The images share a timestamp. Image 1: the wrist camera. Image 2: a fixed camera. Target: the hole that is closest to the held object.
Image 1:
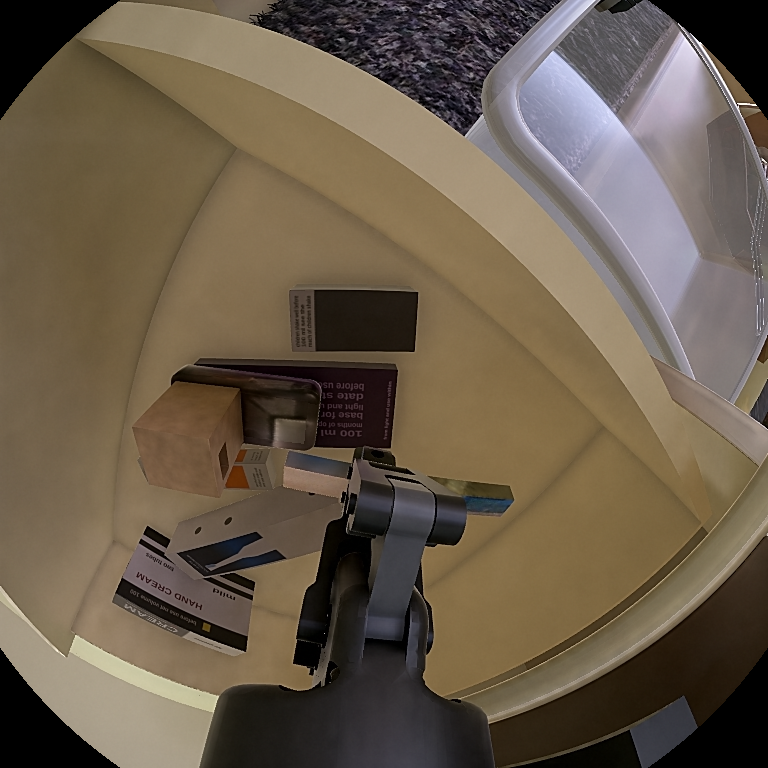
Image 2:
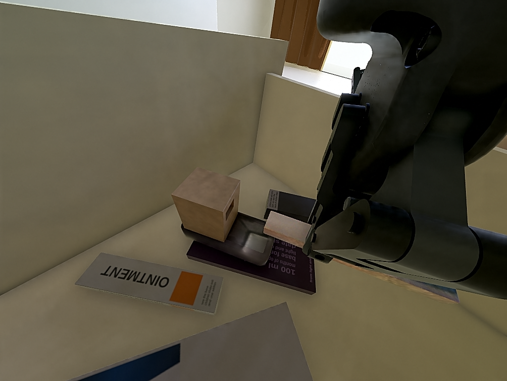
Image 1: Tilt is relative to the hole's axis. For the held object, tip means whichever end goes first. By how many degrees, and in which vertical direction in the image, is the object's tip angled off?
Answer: 7° up
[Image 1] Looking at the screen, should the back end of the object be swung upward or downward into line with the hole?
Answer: upward
